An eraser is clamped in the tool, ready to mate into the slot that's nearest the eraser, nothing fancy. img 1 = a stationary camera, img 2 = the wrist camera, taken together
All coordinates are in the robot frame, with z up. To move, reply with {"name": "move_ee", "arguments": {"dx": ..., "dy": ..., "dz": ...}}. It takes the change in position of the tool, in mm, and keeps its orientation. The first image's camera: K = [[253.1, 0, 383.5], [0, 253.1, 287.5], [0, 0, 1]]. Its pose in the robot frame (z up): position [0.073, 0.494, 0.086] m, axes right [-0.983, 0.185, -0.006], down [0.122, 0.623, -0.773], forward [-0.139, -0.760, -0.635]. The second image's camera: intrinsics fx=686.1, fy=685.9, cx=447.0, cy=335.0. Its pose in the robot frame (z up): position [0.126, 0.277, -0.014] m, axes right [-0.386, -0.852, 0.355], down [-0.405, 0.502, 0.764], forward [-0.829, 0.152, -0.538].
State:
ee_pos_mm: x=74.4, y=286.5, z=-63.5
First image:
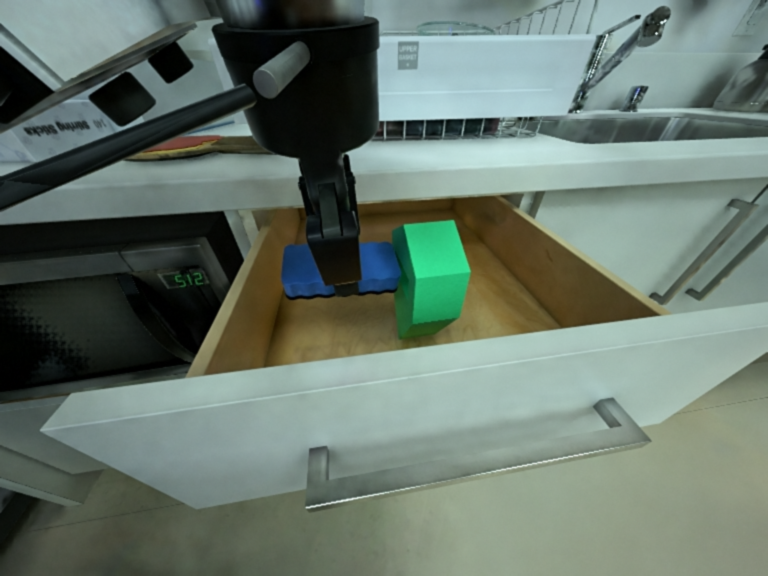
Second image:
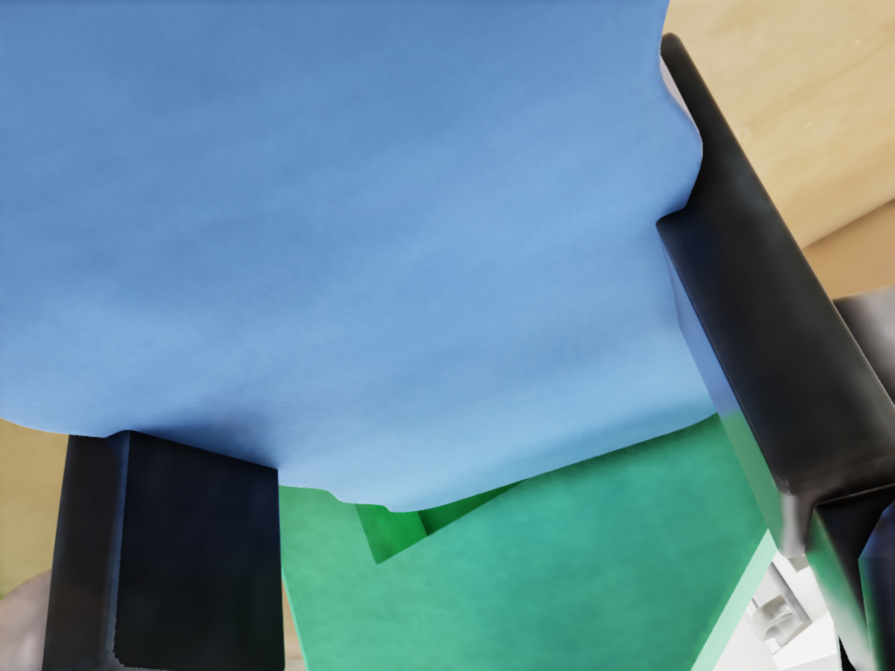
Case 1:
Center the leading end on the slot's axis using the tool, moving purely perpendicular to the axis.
{"name": "move_ee", "arguments": {"dx": 0.0, "dy": 10.2, "dz": -2.7}}
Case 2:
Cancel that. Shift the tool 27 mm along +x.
{"name": "move_ee", "arguments": {"dx": 27.0, "dy": 0.0, "dz": 0.0}}
